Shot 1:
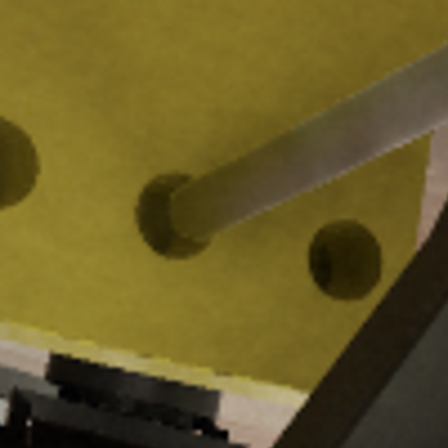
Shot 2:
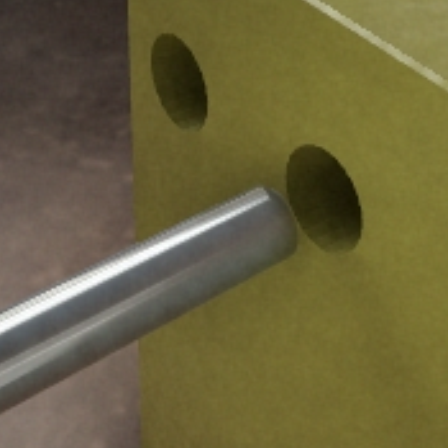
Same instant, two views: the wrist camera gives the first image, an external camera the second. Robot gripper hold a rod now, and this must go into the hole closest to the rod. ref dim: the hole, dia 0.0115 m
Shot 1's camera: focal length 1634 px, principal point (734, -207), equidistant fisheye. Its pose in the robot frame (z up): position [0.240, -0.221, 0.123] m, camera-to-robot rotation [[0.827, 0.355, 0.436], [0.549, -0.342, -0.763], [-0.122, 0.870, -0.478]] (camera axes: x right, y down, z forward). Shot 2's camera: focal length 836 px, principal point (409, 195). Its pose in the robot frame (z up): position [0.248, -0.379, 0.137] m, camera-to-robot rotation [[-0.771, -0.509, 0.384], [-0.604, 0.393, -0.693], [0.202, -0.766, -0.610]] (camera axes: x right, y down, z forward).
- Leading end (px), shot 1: (189, 214)
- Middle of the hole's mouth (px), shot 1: (176, 215)
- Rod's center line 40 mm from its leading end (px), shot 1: (369, 122)
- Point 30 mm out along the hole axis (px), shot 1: (272, 195)
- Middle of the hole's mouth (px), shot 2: (322, 200)
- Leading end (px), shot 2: (284, 215)
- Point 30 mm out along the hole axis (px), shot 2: (18, 332)
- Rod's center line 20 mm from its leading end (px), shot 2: (81, 320)
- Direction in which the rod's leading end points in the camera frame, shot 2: [0.79, -0.43, 0.45]
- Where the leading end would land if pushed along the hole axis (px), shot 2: (323, 199)
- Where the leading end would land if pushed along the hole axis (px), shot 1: (176, 217)

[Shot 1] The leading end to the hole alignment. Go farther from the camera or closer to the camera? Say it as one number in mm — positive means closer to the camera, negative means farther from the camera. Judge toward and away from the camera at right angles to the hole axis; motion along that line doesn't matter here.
-0.2

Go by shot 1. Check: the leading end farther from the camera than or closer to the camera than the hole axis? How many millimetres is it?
Closer, 0.2 mm

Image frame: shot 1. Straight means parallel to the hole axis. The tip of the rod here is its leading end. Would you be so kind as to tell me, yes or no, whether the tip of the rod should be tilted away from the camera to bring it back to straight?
Yes

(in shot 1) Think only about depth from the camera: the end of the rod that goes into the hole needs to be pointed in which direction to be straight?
Away from the camera

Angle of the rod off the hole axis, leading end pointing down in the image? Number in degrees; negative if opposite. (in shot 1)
+8

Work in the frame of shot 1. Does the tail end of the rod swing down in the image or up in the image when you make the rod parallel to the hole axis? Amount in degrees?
Down, 8°

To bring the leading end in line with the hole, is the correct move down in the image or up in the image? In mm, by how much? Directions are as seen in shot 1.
Up, 0.2 mm

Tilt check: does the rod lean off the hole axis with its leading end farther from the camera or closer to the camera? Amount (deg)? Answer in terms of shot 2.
Closer, 13°

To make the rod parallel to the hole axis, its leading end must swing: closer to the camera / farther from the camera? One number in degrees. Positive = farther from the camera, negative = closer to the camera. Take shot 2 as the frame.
+13
